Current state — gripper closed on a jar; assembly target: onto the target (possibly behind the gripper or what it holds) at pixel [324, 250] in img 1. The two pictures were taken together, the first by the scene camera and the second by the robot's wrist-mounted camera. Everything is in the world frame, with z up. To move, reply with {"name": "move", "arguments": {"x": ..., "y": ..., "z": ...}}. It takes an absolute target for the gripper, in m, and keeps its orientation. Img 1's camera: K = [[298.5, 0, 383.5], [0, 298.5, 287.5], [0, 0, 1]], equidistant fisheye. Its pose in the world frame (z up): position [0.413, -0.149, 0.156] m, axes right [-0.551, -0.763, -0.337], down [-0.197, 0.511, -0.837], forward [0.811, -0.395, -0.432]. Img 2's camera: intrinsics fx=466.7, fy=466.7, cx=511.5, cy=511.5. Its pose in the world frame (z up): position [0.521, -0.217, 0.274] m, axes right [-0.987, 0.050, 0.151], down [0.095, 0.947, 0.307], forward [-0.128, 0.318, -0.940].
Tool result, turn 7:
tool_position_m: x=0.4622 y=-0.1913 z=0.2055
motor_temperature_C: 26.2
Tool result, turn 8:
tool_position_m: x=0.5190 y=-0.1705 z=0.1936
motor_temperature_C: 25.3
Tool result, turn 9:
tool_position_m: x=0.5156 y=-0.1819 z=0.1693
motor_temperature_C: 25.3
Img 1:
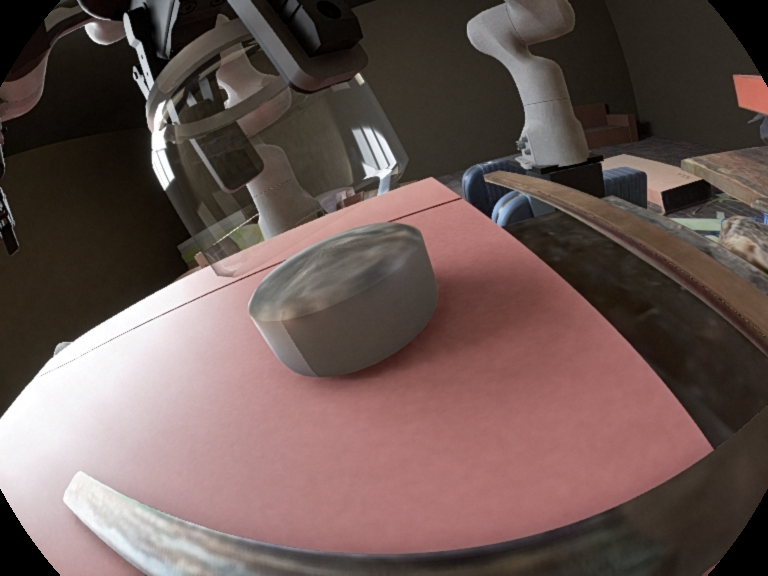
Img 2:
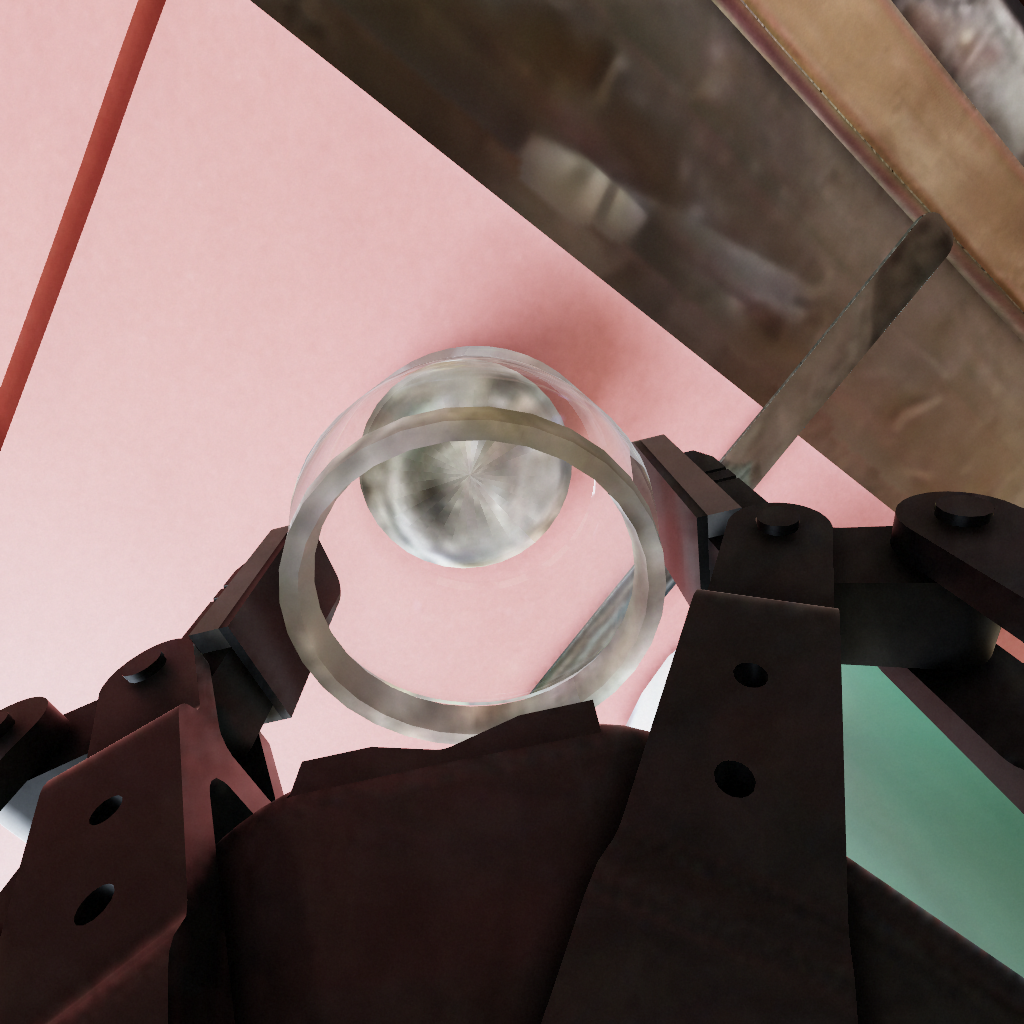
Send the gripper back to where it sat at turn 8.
{"name": "move", "arguments": {"x": 0.5190, "y": -0.1705, "z": 0.1936}}

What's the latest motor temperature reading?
25.3 C

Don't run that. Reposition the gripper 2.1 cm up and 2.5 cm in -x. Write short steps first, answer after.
Now at x=0.5156 y=-0.1819 z=0.1693
Move by x=-0.0250 y=0.0000 z=0.0210
x: 0.5156 - 0.0250 = 0.4906
y: -0.1819 + 0.0000 = -0.1819
z: 0.1693 + 0.0210 = 0.1903
=> {"name": "move", "arguments": {"x": 0.4906, "y": -0.1819, "z": 0.1903}}
